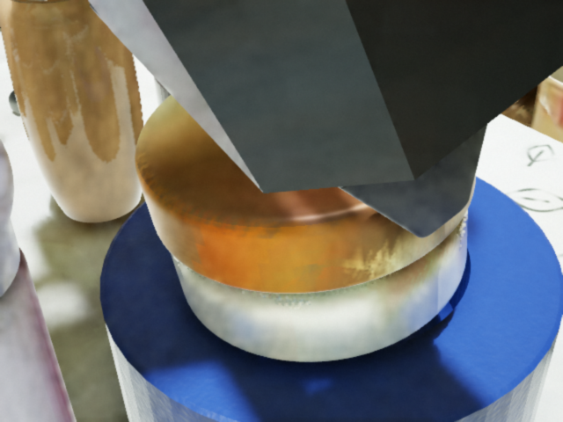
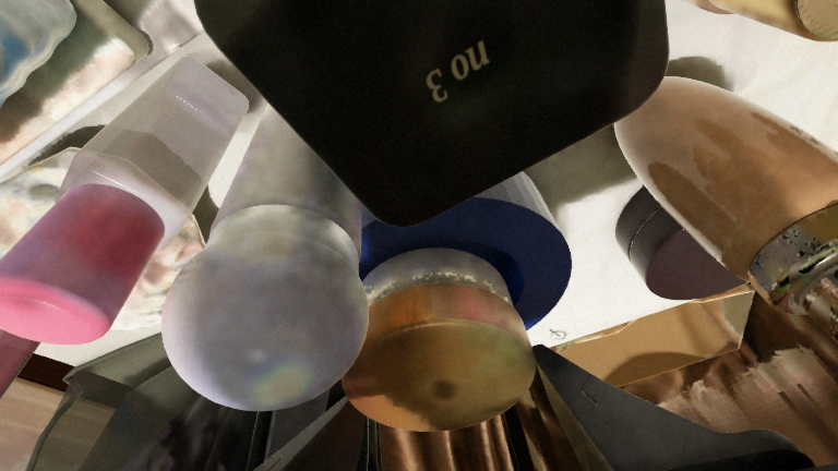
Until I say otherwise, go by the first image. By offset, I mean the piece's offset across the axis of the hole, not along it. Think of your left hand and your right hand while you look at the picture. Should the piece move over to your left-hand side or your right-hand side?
It should move over to the right-hand side.

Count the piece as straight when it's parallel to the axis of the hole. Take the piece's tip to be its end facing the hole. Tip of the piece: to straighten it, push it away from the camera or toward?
Toward

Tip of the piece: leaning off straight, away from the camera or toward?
Away

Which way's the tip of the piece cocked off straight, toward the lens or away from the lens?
Away

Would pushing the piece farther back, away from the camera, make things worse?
No

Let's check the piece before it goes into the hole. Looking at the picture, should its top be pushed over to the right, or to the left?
Right
